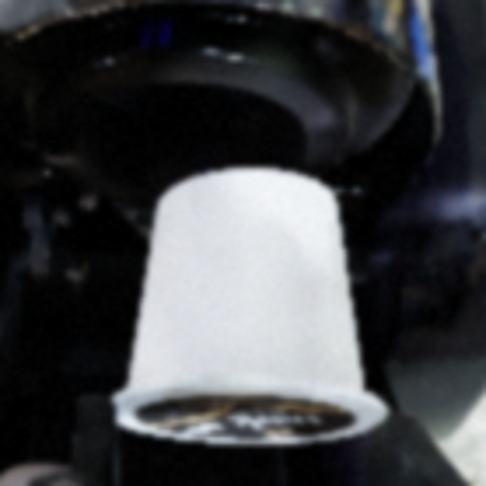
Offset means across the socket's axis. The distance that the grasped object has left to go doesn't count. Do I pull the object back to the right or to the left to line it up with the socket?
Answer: left

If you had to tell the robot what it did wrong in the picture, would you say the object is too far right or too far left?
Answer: I'd say it's too far right.

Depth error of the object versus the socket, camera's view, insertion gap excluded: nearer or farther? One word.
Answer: farther

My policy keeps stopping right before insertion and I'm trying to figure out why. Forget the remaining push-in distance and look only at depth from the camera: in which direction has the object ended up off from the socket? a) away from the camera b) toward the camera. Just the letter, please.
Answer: a
